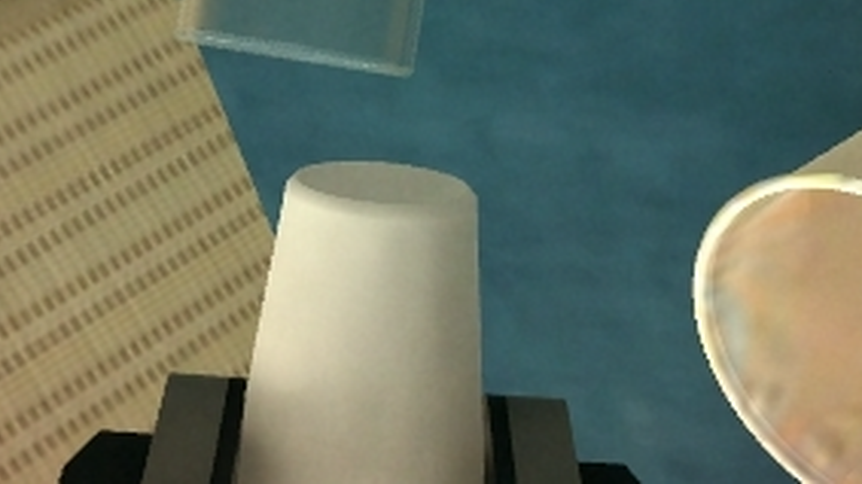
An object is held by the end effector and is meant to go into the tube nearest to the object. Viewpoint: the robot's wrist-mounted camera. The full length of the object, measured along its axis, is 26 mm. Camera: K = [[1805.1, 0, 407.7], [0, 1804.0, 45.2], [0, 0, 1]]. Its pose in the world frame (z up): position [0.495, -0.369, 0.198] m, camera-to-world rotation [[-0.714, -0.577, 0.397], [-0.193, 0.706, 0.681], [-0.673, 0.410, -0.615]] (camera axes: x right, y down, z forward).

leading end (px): (382, 181)
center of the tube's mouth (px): (293, 58)
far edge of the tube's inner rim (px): (296, 59)
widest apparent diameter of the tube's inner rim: 214 px
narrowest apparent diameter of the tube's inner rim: 1 px
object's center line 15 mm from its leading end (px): (367, 362)
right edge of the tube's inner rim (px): (398, 76)
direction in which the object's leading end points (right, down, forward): [0.08, -0.98, -0.16]
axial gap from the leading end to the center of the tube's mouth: 9 mm
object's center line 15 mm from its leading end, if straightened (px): (351, 368)
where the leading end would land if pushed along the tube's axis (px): (399, 76)
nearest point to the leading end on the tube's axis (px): (277, 155)

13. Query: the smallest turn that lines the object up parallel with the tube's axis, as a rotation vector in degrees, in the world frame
[10, 4, 3]

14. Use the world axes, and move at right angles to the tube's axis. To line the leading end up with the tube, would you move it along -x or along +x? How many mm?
+x, 13 mm

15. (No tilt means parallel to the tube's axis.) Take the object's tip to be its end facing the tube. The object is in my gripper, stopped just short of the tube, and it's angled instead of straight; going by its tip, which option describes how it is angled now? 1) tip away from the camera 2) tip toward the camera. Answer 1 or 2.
2

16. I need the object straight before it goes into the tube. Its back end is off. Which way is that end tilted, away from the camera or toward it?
Away from the camera.

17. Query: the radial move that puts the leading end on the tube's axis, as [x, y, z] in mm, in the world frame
[13.0, 10.5, -2.8]

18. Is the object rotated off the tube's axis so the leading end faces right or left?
left

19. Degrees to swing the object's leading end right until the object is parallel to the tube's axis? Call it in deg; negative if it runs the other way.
5
